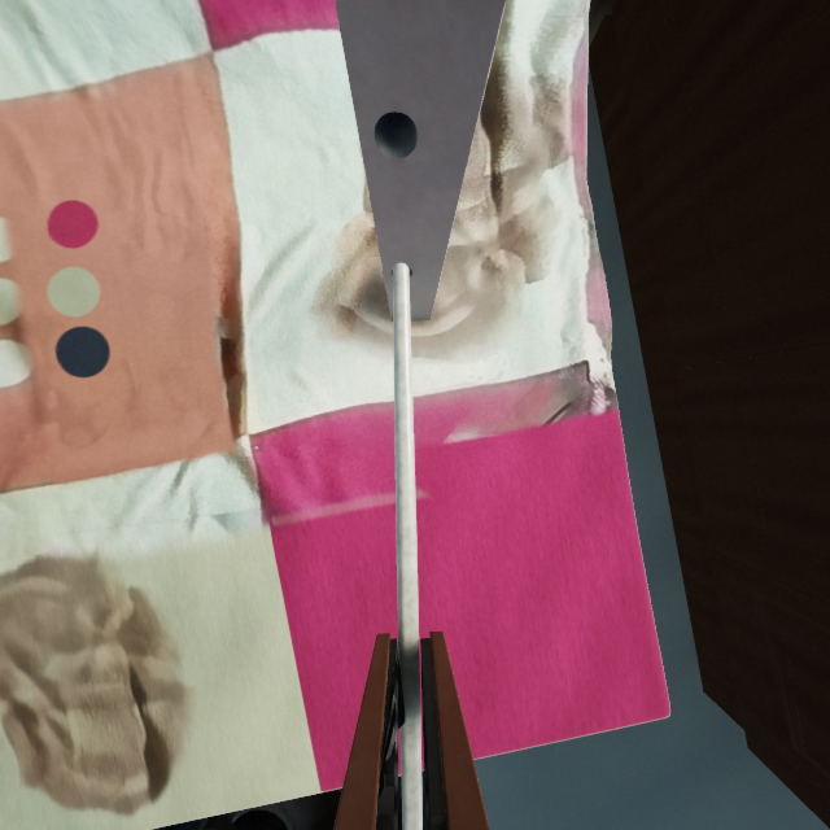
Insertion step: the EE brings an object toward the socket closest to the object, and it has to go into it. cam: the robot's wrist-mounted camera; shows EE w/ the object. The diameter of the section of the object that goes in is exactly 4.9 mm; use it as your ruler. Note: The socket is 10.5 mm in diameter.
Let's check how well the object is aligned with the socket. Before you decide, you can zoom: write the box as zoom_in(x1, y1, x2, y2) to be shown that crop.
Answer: zoom_in(240, 40, 590, 390)
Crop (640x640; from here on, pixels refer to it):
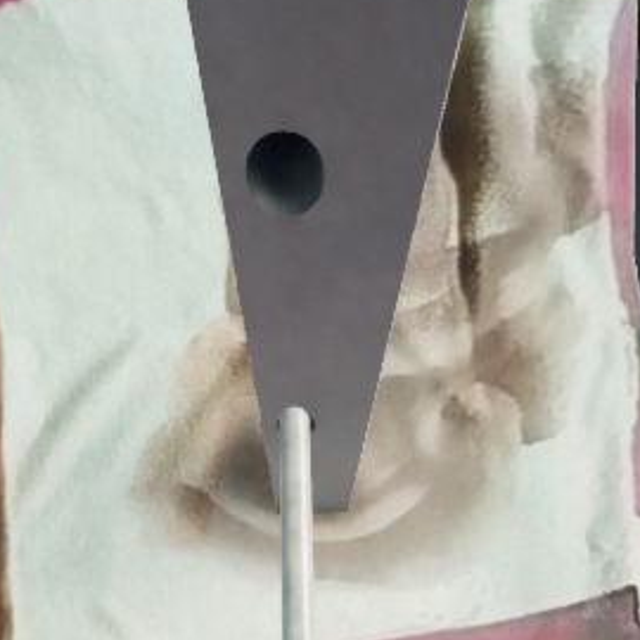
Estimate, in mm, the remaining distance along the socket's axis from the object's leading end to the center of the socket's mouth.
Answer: 26.2 mm
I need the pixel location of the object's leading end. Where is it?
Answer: (293, 412)
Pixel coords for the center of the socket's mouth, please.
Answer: (285, 177)
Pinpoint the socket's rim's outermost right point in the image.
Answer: (325, 177)
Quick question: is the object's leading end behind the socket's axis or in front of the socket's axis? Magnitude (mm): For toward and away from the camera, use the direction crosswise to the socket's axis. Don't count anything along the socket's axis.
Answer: behind, 9.2 mm
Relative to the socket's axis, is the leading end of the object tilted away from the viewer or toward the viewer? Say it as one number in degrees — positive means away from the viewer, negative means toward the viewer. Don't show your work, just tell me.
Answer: -5
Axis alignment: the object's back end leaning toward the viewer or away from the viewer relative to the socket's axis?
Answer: away
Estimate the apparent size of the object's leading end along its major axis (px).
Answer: 30 px
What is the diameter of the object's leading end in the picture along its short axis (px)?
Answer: 15 px
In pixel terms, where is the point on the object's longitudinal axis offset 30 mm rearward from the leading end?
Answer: (298, 609)
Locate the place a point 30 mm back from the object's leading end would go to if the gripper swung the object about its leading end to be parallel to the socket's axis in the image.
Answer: (300, 607)
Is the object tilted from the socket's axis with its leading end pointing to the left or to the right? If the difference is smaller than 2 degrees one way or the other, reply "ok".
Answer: ok
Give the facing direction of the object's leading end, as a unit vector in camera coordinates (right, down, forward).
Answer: [-0.02, -1.00, -0.08]
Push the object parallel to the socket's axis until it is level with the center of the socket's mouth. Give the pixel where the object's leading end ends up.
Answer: (288, 241)
